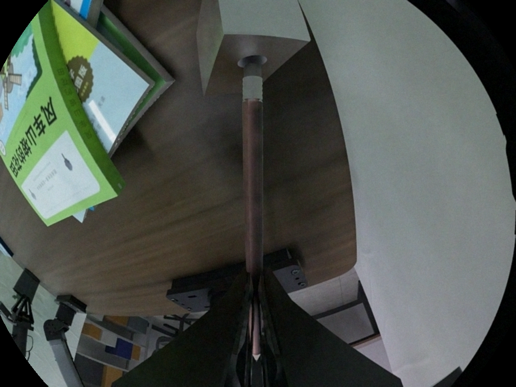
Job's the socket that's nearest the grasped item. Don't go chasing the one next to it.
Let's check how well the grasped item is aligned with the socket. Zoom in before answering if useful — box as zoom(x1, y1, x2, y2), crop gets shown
zoom(210, 50, 320, 160)
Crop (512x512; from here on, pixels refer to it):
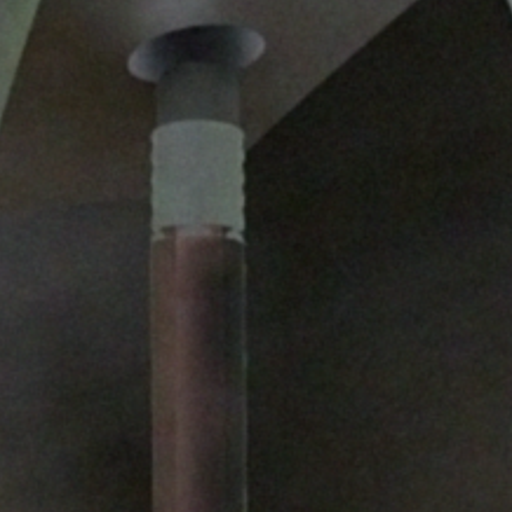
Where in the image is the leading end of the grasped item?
(197, 73)
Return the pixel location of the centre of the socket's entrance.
(196, 55)
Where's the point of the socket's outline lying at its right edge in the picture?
(265, 44)
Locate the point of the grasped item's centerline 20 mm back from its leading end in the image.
(198, 291)
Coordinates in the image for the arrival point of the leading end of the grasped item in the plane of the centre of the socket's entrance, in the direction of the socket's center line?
(196, 65)
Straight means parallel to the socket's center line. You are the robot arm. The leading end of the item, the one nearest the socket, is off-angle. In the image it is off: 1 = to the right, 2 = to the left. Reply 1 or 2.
1
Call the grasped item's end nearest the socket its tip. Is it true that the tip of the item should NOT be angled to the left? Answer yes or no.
no
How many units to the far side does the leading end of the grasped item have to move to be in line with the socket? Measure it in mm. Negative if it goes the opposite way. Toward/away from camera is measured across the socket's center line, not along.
-2.2
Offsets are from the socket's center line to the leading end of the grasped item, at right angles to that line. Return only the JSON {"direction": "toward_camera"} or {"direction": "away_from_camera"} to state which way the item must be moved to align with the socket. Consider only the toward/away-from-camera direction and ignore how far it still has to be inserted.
{"direction": "toward_camera"}
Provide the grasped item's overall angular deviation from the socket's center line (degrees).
9
